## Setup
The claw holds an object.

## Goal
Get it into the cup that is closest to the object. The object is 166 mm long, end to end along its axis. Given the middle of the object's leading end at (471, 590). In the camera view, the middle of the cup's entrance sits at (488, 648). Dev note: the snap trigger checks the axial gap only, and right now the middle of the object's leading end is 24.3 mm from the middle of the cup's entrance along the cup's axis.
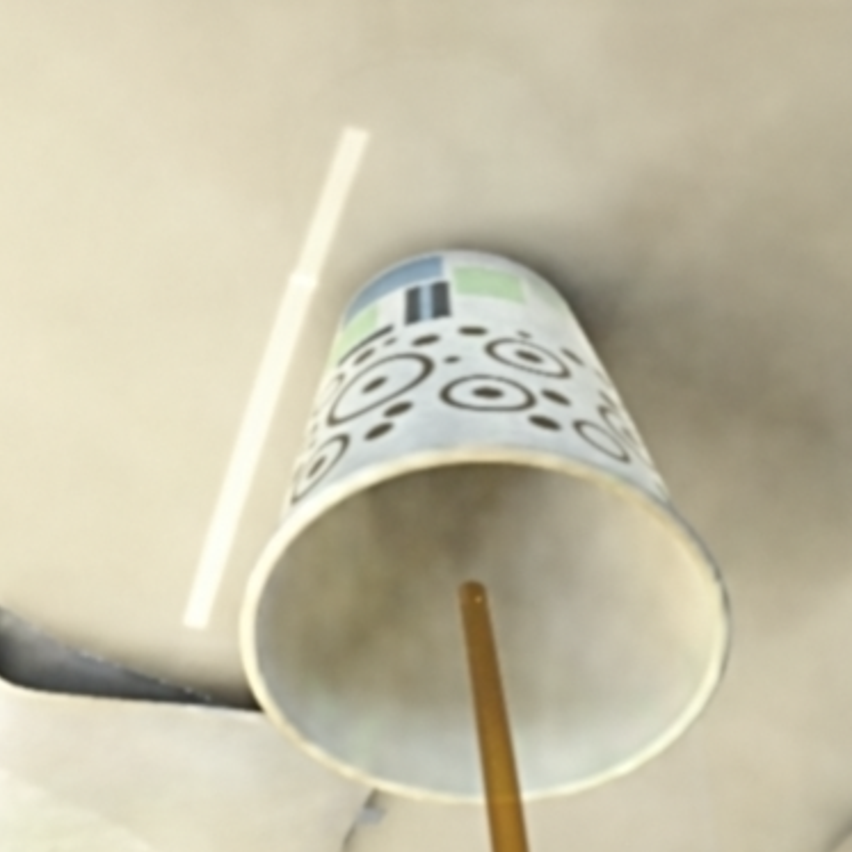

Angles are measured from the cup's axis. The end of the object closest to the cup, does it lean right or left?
It leans left.

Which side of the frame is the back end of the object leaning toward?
Right

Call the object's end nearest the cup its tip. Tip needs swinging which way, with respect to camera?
Toward the camera.

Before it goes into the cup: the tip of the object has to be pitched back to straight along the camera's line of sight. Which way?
Toward the lens

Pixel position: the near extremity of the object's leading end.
(470, 578)

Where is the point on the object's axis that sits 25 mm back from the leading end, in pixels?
(487, 688)

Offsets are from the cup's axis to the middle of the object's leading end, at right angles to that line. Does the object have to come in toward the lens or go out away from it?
out

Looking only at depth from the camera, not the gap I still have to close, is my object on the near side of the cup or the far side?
It's on the near side.

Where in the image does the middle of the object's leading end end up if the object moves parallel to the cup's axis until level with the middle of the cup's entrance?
(463, 502)

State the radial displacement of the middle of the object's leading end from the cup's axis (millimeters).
33.9 mm

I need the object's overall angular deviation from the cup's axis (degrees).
5°
